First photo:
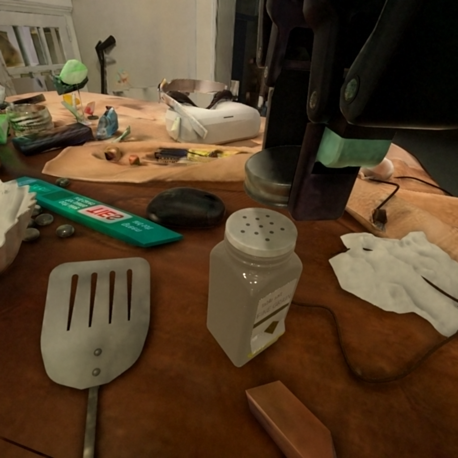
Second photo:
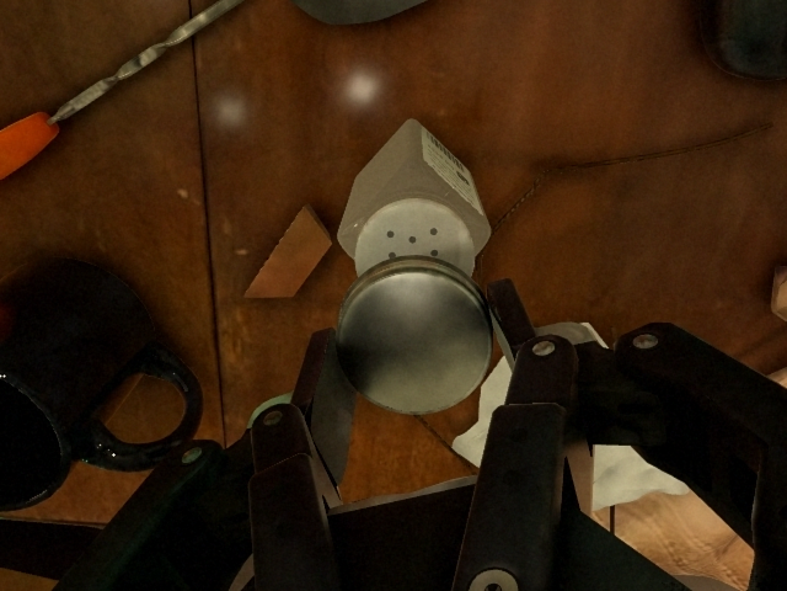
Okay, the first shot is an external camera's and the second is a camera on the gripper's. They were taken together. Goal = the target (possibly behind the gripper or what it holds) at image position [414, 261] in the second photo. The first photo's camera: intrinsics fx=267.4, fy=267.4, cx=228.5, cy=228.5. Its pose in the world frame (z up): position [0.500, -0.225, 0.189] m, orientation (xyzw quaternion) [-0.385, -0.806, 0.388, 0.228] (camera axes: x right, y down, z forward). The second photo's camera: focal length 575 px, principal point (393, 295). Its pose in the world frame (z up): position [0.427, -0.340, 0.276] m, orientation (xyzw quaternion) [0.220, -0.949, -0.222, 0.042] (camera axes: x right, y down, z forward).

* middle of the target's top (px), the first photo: (261, 226)
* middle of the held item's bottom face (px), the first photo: (290, 184)
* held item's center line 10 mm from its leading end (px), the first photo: (291, 164)
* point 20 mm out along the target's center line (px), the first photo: (267, 193)
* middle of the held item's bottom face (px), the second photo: (414, 330)
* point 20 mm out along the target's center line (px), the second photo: (415, 288)
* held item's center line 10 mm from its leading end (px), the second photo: (413, 343)
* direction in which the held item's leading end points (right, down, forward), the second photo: [0.07, -0.31, 0.95]
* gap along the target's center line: 27.0 mm
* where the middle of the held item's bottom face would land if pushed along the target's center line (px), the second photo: (413, 289)
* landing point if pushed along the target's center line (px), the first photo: (279, 229)
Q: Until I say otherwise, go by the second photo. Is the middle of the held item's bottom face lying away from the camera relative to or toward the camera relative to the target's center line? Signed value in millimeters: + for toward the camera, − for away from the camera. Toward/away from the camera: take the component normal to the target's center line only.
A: -9.9
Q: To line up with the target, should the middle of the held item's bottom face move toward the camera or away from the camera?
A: toward
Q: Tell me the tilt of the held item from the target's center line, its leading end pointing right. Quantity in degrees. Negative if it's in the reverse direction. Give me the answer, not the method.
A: +2.6
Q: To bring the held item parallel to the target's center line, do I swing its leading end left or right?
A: left
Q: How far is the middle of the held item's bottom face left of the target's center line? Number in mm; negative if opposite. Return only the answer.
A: +0.7
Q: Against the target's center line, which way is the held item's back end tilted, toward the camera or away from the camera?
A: toward
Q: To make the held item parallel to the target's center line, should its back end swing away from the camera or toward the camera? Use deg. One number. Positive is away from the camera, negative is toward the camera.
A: +8.3
